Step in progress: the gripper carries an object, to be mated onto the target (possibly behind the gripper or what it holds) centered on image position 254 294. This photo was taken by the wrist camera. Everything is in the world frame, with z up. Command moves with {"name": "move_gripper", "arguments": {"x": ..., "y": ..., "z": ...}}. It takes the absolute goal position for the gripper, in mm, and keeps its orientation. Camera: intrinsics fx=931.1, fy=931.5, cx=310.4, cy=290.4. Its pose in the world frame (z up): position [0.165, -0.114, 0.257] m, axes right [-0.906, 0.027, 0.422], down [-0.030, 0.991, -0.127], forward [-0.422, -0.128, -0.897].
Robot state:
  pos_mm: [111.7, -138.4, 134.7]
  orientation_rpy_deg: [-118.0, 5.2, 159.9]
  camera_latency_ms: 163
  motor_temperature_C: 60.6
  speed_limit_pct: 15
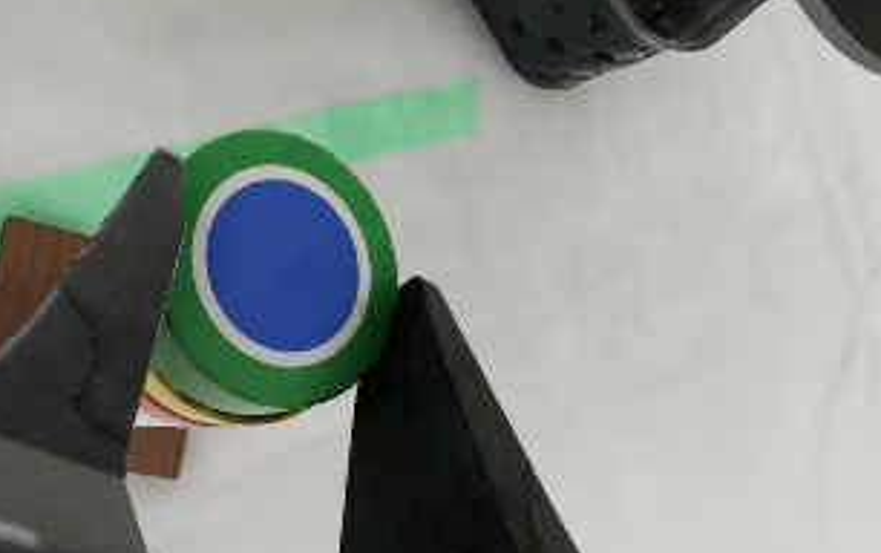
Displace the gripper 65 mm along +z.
{"name": "move_gripper", "arguments": {"x": 111.7, "y": -138.4, "z": 199.7}}
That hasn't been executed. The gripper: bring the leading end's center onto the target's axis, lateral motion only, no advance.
{"name": "move_gripper", "arguments": {"x": 108.8, "y": -136.8, "z": 134.7}}
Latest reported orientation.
[-118.0, 5.2, 159.9]
